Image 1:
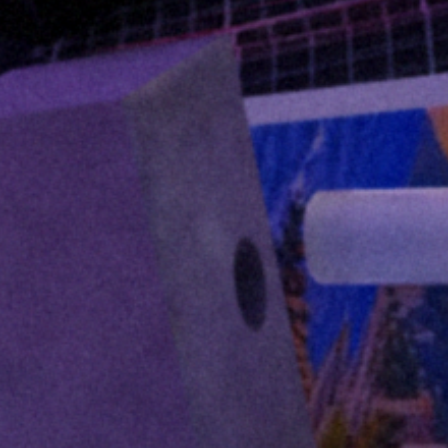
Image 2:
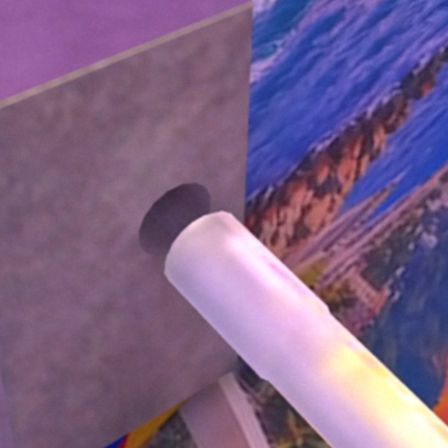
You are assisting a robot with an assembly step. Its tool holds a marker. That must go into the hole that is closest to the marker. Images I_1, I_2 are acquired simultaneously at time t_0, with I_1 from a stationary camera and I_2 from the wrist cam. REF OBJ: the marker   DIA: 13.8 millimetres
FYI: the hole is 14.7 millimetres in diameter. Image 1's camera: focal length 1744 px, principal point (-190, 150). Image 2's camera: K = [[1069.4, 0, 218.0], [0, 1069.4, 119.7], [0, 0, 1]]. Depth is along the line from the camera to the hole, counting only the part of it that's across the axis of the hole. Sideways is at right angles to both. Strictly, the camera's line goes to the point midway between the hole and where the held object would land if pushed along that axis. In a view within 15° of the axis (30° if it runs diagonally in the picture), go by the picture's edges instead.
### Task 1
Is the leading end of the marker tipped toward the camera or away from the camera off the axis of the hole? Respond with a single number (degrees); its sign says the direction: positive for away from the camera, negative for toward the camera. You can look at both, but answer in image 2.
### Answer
-7
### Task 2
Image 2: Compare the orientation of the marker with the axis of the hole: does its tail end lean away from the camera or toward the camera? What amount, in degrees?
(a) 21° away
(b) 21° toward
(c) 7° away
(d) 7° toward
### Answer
c
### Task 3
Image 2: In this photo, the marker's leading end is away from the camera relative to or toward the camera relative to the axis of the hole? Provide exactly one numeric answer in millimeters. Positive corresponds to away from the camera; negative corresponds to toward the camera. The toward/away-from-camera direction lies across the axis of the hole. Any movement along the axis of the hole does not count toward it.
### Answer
-9.0
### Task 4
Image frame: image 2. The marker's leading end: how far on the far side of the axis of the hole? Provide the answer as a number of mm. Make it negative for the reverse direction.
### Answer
-9.0
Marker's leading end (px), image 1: (310, 237)
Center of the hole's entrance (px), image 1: (250, 283)
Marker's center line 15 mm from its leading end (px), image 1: (416, 235)
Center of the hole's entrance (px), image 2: (175, 219)
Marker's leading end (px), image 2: (194, 242)
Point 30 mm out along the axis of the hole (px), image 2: (290, 334)
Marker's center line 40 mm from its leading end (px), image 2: (382, 429)
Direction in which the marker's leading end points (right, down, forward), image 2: [-0.64, -0.57, 0.52]
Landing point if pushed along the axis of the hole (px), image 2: (150, 197)
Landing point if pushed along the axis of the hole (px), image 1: (231, 245)
